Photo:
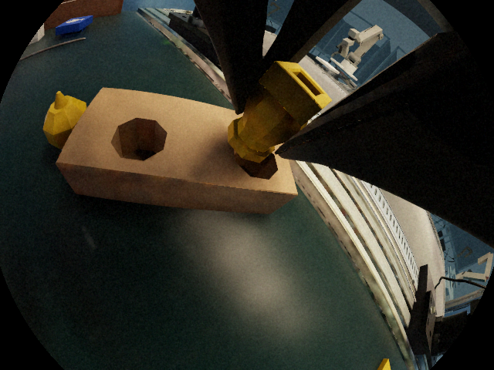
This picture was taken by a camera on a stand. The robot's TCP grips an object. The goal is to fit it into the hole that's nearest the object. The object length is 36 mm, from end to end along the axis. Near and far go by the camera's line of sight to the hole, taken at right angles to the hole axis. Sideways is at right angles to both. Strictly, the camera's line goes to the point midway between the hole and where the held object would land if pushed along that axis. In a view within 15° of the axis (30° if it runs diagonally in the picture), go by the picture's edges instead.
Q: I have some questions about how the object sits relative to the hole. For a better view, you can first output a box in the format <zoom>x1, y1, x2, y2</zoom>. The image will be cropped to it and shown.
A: <zoom>160, 0, 350, 190</zoom>
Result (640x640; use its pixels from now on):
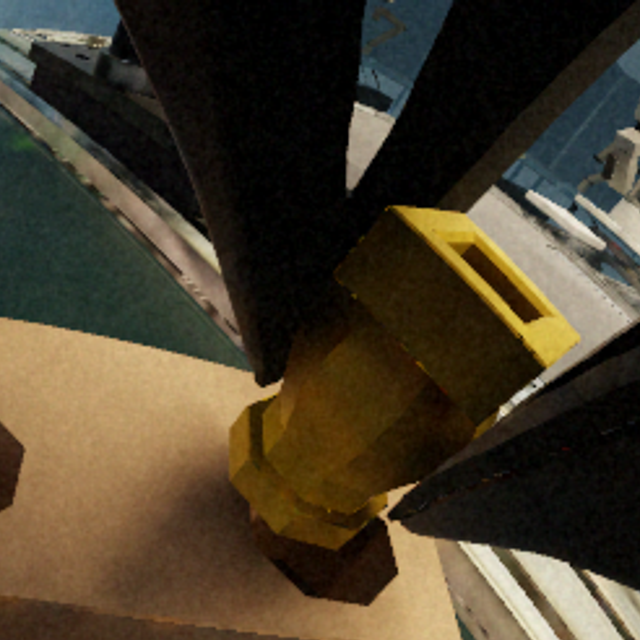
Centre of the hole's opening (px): [326, 532]
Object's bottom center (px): [299, 477]
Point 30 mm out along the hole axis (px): [455, 371]
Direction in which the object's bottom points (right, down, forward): [-0.52, 0.39, 0.76]
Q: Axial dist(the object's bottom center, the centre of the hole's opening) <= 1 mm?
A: No
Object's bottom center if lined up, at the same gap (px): [350, 502]
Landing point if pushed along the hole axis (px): [277, 510]
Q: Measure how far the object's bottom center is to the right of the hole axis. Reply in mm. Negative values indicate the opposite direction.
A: -7.1
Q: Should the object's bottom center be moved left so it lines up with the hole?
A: No
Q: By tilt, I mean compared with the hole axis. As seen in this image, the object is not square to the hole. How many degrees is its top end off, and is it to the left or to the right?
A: 7 degrees, to the right
